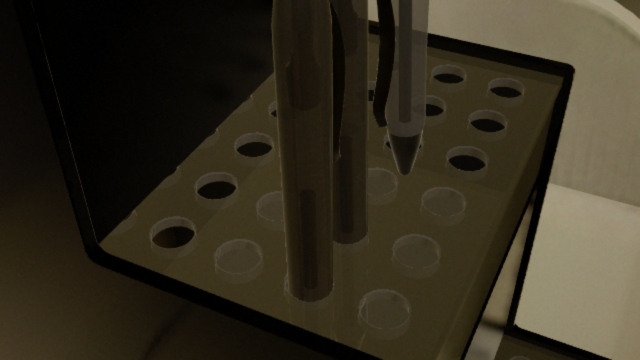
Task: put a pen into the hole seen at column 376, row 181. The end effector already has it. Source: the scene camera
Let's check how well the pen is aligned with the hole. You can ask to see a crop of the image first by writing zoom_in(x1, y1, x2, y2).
zoom_in(330, 70, 490, 230)
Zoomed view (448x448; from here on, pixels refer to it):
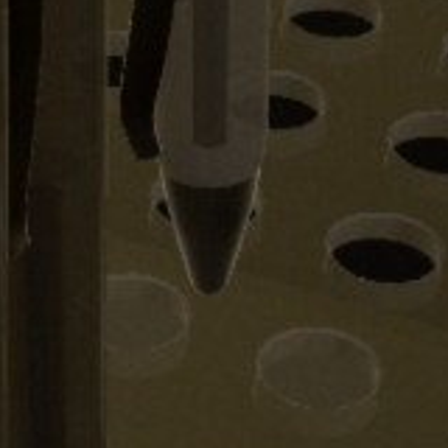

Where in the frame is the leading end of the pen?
(209, 288)

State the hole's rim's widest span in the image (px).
113 px

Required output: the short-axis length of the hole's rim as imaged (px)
70 px

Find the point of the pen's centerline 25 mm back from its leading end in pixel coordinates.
(210, 66)

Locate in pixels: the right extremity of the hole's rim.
(187, 314)

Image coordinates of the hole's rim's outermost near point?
(127, 348)

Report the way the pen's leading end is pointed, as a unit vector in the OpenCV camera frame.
[0.06, 0.80, 0.60]

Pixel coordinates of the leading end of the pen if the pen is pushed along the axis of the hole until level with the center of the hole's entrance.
(208, 295)

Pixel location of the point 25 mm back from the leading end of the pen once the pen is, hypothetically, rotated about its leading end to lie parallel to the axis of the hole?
(223, 71)

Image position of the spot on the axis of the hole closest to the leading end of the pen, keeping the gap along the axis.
(130, 305)

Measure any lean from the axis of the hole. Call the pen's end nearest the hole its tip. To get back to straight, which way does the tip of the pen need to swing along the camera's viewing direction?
Away from the camera

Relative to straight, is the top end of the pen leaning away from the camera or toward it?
It leans 2 degrees away from the camera.

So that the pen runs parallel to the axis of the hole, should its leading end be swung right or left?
Left

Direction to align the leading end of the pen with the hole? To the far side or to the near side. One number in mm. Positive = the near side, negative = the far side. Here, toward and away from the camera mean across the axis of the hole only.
+3.2

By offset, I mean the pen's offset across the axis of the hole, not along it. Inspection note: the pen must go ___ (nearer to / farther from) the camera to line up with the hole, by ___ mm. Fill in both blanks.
Nearer to, 3.2 mm
